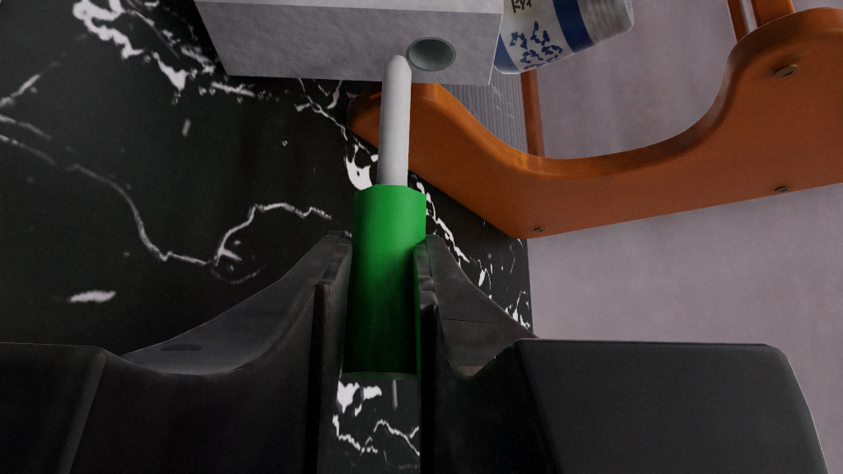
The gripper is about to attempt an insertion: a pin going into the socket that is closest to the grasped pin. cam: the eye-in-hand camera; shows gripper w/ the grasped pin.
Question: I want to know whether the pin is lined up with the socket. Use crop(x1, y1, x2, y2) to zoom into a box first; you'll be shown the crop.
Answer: crop(320, 0, 510, 190)
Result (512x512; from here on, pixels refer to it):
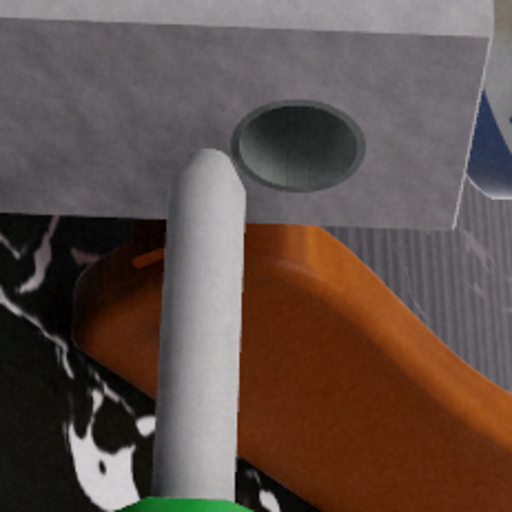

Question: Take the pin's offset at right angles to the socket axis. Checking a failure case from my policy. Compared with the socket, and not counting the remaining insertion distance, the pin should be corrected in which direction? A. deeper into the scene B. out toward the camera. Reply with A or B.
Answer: A

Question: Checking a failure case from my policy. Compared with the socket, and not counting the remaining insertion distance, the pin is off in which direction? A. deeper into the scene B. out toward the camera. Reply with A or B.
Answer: B

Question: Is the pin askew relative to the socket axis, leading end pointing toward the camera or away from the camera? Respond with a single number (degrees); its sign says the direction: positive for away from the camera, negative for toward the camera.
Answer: -5

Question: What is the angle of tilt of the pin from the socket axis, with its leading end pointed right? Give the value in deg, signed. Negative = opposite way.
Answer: -1

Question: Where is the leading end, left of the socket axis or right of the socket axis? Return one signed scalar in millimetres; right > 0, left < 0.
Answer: -9.5

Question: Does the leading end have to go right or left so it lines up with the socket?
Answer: Right
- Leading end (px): (208, 160)
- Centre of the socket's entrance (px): (298, 147)
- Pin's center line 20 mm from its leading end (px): (200, 328)
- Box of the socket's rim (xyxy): [239, 105, 356, 187]
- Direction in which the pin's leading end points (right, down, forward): [0.03, -0.95, 0.33]
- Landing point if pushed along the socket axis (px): (211, 112)
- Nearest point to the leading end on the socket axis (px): (296, 195)
